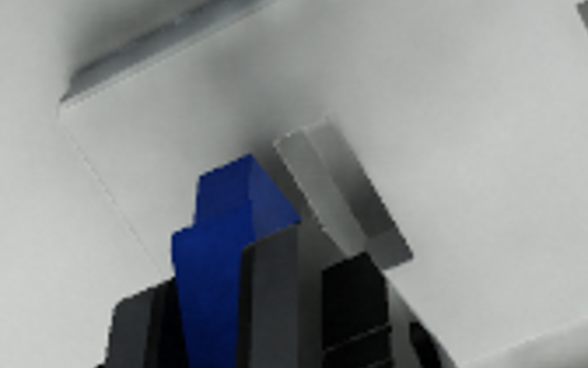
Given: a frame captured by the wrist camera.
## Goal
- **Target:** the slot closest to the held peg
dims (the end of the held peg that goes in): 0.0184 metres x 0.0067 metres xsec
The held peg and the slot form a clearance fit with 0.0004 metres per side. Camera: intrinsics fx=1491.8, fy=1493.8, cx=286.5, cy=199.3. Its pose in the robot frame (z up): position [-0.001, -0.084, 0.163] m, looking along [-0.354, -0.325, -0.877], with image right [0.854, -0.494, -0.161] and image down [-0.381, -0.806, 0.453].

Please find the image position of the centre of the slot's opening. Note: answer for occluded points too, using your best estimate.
[345, 201]
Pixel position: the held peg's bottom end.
[268, 220]
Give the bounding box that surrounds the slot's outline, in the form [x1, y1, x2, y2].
[272, 115, 415, 282]
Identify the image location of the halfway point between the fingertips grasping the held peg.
[262, 363]
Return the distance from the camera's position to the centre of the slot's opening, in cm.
16.7 cm
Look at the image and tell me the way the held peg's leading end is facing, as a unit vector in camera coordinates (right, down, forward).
[0.03, -0.67, 0.74]
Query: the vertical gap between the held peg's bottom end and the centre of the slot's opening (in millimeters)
4.6 mm
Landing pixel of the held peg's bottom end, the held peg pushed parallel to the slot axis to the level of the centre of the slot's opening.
[275, 201]
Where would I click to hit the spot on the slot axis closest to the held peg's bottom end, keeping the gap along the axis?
[339, 220]
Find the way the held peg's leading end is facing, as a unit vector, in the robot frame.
[0.02, 0.28, -0.96]
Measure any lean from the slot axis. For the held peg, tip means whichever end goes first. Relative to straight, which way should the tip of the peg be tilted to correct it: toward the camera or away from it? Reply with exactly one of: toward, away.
away
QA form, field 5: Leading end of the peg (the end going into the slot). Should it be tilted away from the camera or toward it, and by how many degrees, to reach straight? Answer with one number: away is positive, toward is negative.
12°
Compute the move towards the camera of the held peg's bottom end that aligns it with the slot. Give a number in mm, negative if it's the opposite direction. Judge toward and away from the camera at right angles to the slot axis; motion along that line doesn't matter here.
2.8
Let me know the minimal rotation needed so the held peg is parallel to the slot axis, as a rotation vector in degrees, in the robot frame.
[-16, 1, 0]
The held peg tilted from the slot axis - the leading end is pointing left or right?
left
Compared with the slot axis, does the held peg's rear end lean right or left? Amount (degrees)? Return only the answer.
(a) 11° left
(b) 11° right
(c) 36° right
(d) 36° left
b
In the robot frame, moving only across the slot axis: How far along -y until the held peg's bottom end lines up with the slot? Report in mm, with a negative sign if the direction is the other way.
3.4
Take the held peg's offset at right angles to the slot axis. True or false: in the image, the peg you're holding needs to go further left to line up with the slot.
False
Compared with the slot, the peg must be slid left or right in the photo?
Right
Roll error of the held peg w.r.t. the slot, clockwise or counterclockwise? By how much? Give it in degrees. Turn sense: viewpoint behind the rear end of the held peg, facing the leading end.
clockwise, 1°
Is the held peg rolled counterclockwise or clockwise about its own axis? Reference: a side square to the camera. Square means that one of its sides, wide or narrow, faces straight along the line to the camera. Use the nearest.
counterclockwise
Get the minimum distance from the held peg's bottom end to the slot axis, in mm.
7.9 mm
